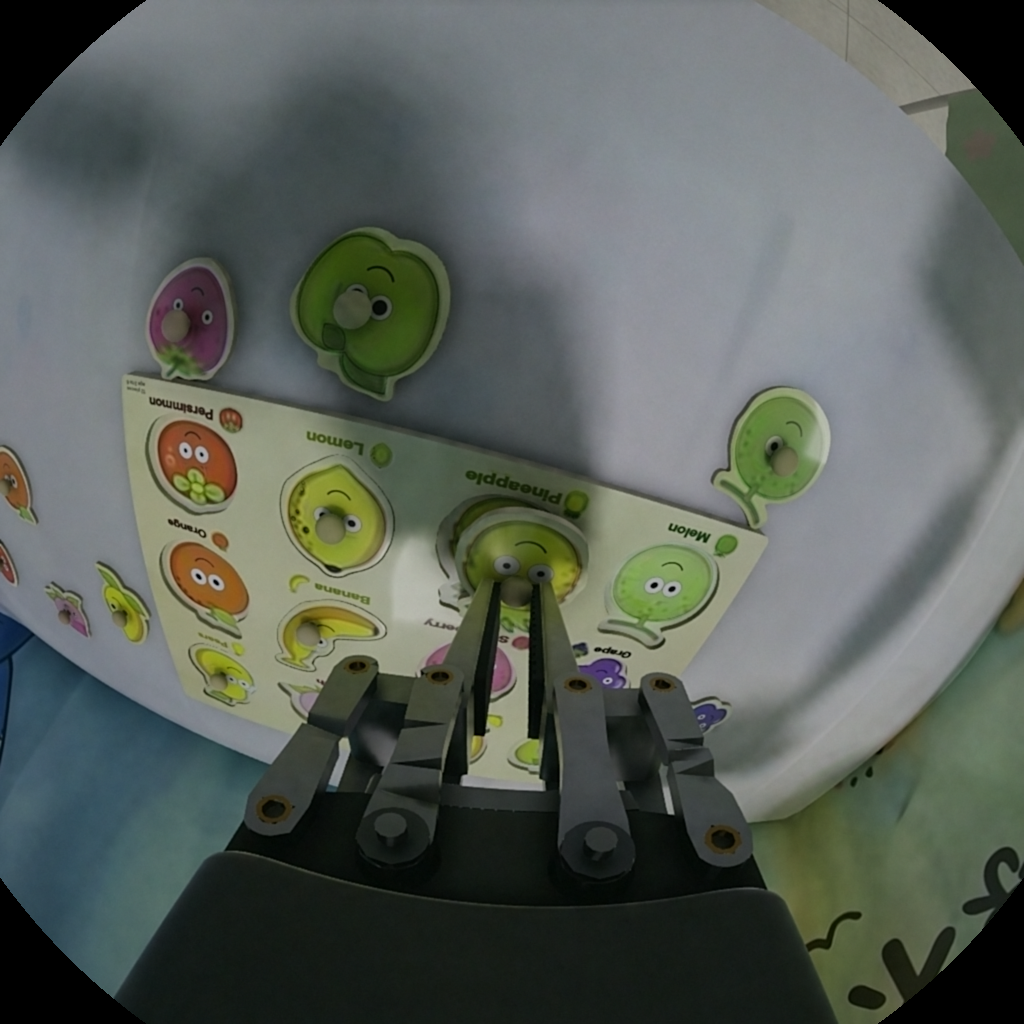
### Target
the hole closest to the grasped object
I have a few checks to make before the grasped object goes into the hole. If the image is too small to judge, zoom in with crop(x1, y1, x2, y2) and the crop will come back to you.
crop(370, 410, 690, 730)
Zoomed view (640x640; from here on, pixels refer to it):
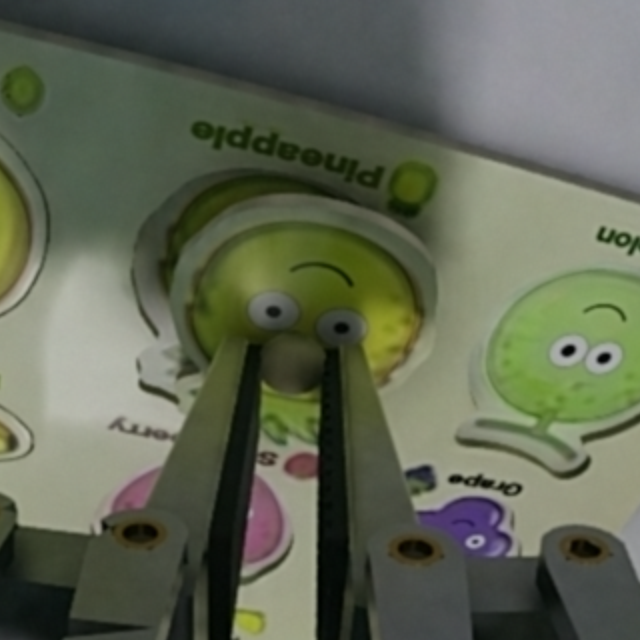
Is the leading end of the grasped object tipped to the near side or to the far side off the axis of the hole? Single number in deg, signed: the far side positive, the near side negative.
-6
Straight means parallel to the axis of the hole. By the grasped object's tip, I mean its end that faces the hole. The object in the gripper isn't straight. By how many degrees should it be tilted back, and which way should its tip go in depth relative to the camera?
6°, tip away from the camera
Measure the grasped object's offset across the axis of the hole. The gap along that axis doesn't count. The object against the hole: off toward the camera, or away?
toward the camera
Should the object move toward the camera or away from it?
away
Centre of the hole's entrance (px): (250, 312)
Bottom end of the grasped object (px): (297, 333)
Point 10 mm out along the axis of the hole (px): (249, 342)
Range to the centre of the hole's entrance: 17.6 cm
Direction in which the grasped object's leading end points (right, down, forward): [0.06, -0.55, 0.83]
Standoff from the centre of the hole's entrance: 9.8 mm
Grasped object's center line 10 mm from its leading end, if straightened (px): (298, 365)
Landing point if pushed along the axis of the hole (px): (296, 304)
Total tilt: 7°
